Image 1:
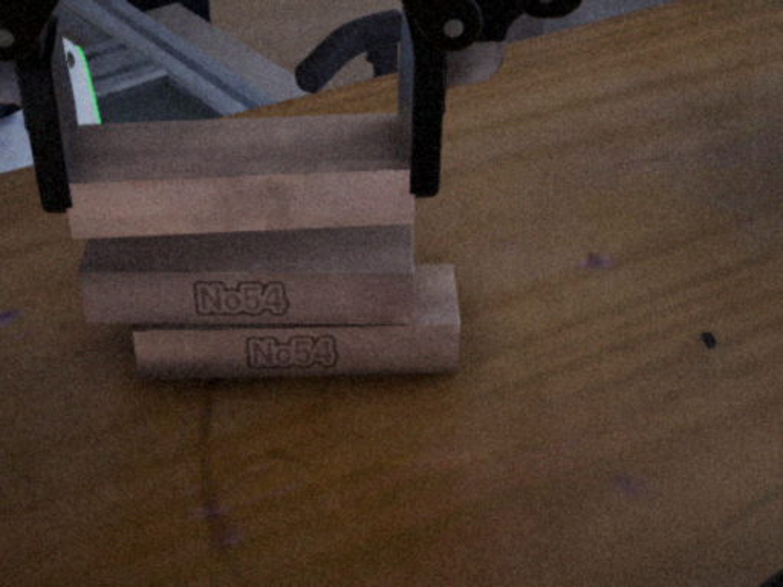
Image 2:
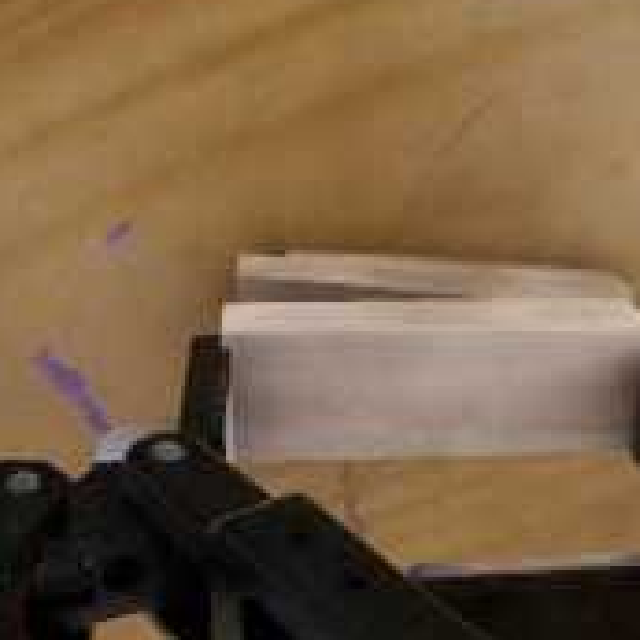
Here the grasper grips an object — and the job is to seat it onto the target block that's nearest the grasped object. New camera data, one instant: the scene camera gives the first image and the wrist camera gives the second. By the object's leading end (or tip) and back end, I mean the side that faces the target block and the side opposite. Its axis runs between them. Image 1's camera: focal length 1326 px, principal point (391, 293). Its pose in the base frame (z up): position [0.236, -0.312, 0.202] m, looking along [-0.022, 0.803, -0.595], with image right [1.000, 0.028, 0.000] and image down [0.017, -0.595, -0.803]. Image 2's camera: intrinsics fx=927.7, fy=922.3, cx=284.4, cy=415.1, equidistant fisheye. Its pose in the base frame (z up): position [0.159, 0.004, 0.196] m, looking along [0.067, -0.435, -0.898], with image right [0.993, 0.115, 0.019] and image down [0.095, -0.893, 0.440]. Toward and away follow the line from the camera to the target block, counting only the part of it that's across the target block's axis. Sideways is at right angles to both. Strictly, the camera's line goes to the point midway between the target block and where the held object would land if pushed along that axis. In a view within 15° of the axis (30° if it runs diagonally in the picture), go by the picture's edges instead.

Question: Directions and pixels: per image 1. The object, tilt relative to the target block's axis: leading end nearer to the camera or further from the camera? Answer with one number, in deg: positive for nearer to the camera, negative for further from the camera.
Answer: -1.4

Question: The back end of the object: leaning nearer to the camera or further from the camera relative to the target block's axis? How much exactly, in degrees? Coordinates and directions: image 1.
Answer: Nearer, 1.4°

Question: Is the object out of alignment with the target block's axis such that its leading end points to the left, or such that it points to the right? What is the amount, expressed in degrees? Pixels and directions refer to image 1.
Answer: Left, 0.6°

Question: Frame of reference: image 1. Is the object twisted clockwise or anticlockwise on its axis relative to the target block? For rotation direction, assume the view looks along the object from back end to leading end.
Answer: Anticlockwise

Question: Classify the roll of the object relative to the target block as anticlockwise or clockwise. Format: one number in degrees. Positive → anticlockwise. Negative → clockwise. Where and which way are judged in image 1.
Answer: +6.4

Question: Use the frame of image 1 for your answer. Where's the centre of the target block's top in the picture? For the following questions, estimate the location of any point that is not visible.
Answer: (250, 241)

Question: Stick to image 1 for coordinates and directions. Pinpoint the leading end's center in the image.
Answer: (244, 200)

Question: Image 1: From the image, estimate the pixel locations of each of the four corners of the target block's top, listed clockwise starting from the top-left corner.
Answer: (96, 211), (414, 213), (414, 274), (74, 272)

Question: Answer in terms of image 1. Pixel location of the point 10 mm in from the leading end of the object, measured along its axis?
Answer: (241, 163)

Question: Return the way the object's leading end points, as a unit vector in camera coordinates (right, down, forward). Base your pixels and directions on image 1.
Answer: [-0.01, 0.79, 0.61]

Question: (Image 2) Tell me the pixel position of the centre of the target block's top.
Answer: (424, 350)

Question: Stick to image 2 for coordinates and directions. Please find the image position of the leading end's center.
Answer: (429, 361)

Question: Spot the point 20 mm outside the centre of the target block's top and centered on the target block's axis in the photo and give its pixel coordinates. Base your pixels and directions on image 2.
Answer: (441, 393)

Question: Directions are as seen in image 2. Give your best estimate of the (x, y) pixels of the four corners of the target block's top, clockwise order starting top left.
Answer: (235, 271), (616, 311), (589, 422), (225, 392)

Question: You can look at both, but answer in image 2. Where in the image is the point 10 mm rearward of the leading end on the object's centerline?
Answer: (438, 384)

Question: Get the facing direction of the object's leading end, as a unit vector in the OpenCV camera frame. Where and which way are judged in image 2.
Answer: [-0.03, -0.46, 0.89]

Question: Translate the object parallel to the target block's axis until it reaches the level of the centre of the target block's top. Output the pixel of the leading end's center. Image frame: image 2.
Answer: (421, 341)

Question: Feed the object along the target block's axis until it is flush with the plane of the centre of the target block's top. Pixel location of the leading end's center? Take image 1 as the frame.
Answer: (246, 237)
